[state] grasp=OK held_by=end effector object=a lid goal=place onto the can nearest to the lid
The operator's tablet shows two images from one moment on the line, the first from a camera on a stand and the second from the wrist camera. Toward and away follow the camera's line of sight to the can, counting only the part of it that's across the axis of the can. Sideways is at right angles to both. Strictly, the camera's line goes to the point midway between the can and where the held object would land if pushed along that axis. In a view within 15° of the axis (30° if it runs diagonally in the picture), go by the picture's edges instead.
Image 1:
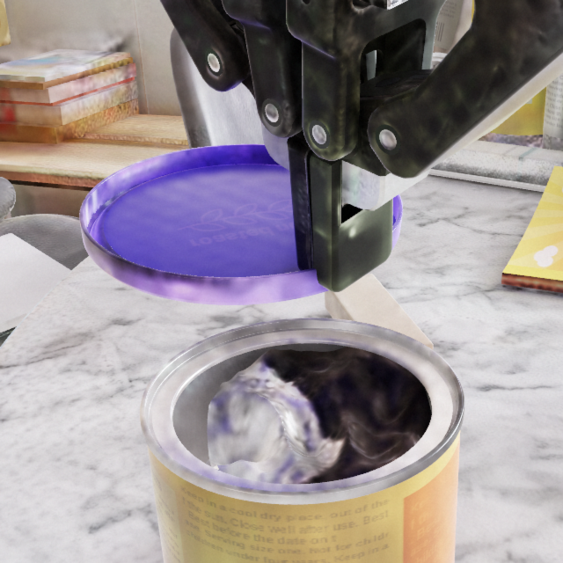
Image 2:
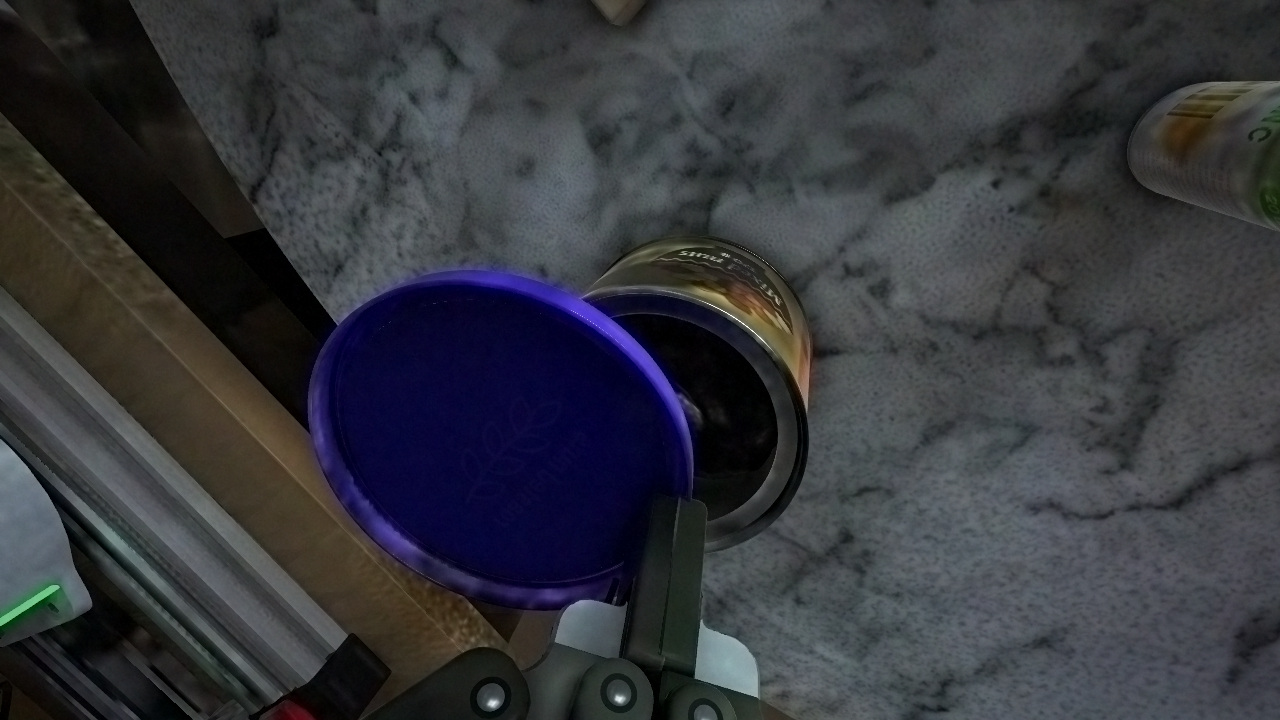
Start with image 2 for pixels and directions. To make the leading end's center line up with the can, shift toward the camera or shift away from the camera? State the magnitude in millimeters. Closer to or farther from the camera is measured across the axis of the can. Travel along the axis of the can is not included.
Away, 0.6 mm
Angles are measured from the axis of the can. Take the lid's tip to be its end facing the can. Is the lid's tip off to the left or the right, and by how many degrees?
The left, 5°
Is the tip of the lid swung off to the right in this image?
No.
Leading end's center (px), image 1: [242, 228]
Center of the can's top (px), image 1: [300, 390]
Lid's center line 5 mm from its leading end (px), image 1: [242, 211]
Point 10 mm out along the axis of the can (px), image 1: [298, 357]
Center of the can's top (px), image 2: [650, 435]
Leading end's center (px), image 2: [507, 447]
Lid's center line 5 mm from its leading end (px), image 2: [499, 460]
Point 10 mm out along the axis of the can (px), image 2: [641, 454]
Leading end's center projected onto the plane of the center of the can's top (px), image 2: [567, 378]
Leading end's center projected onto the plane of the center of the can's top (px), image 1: [252, 347]
